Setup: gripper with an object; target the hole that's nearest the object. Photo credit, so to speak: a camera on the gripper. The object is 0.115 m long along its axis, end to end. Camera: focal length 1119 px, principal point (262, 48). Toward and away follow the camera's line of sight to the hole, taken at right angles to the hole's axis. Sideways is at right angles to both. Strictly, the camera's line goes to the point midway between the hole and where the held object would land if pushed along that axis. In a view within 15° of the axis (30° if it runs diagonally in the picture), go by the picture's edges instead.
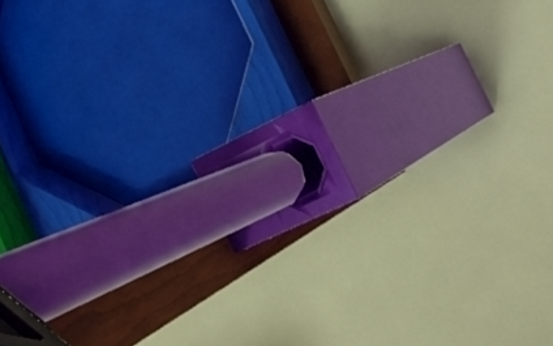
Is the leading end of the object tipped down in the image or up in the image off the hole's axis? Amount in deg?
Down, 2°
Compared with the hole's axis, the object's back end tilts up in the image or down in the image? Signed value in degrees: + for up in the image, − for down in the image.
2
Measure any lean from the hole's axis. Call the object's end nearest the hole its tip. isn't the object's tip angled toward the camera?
yes
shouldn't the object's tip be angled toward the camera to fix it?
no
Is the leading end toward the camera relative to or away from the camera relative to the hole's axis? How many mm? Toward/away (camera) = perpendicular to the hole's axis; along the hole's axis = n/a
Toward, 6.5 mm
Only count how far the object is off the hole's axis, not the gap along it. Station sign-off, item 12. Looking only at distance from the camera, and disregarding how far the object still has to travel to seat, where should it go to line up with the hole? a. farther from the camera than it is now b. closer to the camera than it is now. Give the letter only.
a
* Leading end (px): (287, 174)
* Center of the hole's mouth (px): (292, 169)
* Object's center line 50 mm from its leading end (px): (110, 250)
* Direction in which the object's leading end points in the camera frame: [0.50, -0.11, 0.86]
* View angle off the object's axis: 31°
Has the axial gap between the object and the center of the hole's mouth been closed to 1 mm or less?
No
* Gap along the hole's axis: 14.3 mm
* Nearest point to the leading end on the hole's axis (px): (257, 187)
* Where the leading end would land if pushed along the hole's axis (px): (320, 157)
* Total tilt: 3°
